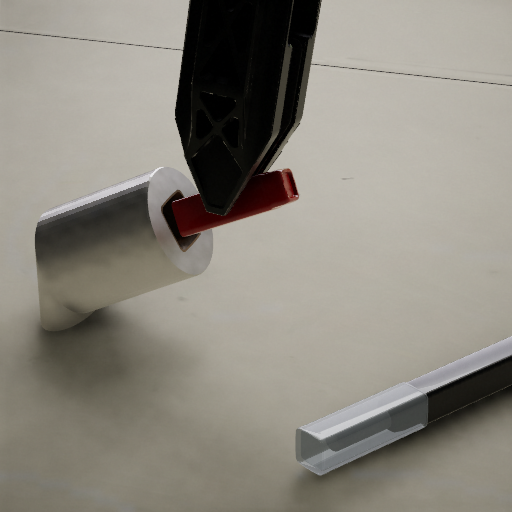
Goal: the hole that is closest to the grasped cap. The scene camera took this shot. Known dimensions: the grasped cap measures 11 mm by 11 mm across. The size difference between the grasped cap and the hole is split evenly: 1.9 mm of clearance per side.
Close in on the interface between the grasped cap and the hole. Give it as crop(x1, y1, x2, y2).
crop(80, 70, 330, 320)
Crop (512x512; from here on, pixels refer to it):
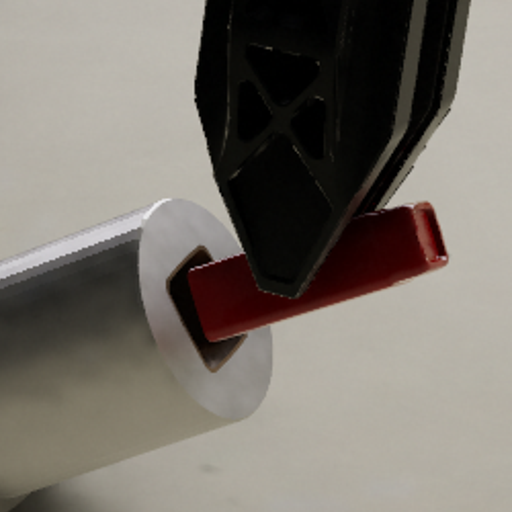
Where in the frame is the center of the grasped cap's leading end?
[211, 303]
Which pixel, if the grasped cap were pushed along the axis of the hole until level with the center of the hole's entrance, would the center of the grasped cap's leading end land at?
[184, 312]
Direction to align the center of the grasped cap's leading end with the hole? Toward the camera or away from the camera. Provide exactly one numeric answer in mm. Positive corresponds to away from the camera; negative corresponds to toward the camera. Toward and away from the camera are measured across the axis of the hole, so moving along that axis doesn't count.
6.5
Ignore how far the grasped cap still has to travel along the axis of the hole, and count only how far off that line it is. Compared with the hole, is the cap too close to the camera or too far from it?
Too close
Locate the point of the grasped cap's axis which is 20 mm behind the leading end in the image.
[334, 264]
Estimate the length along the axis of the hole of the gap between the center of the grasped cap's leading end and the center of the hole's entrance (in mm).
4.8 mm
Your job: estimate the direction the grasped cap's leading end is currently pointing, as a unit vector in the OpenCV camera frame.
[-0.88, 0.26, 0.40]
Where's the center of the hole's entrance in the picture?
[207, 308]
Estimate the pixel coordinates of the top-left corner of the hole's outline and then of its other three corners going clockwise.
[203, 243], [248, 331], [211, 374], [164, 284]
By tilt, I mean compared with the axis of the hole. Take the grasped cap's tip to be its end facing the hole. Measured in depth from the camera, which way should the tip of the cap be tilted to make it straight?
Away from the camera
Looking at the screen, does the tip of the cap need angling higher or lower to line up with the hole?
Lower
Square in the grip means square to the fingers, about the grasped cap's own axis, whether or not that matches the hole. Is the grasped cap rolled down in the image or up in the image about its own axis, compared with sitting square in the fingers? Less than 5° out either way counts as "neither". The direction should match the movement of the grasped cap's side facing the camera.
Up
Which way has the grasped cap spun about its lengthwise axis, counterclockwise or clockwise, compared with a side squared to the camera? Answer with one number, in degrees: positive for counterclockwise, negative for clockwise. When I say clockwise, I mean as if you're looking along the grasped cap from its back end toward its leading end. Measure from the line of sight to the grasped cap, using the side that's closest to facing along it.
-1
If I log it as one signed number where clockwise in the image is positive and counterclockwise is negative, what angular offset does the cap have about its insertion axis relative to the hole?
18°
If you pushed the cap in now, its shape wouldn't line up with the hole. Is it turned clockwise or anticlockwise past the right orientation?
It's turned clockwise past it.
